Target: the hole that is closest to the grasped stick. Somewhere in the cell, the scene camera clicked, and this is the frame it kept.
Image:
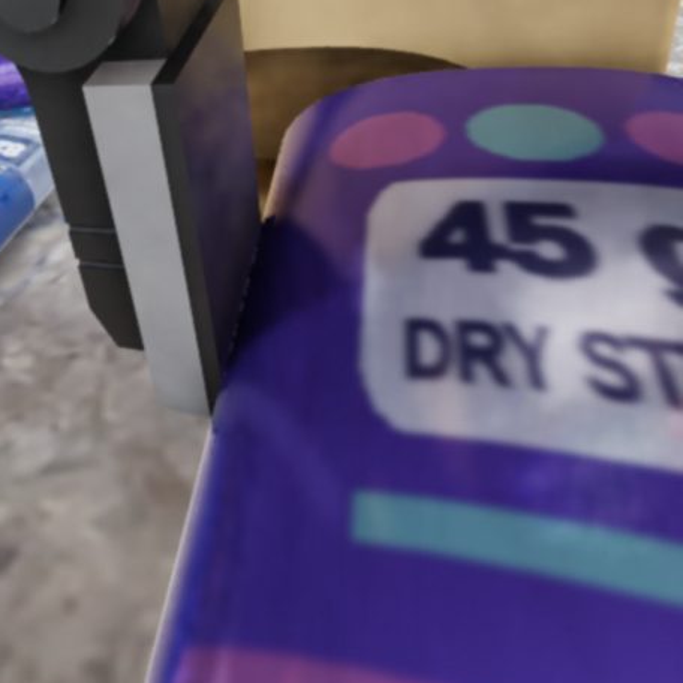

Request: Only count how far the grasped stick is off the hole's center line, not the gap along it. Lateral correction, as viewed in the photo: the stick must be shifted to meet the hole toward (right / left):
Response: Left
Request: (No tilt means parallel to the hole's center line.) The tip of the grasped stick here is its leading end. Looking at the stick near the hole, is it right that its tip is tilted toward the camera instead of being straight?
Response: Yes
